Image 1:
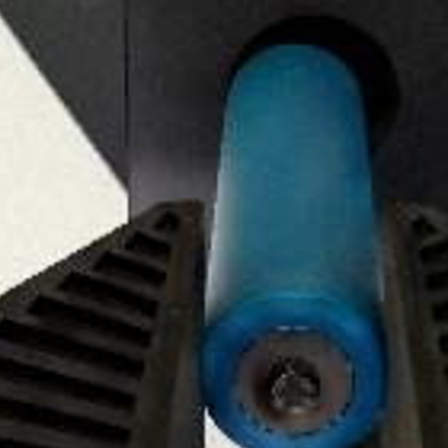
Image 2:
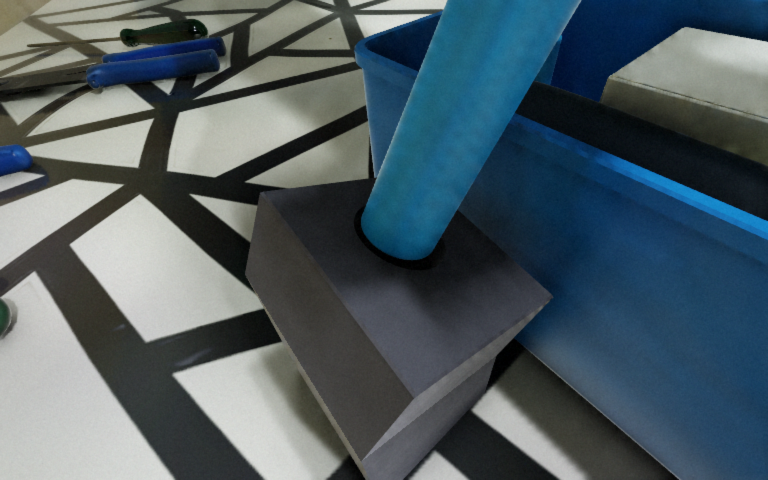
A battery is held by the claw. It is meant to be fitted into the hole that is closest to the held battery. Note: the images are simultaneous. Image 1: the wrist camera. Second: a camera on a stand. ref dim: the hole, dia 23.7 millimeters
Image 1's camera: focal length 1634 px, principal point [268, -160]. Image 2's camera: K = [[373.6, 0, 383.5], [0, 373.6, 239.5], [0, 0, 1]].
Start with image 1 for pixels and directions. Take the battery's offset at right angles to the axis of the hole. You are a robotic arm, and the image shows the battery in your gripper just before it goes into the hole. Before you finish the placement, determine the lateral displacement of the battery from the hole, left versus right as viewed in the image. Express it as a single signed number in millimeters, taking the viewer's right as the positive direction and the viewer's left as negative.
-2.5 mm

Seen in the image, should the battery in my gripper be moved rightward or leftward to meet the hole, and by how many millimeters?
Rightward, 2.5 mm

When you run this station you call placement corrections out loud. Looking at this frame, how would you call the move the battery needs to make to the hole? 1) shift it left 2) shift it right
2
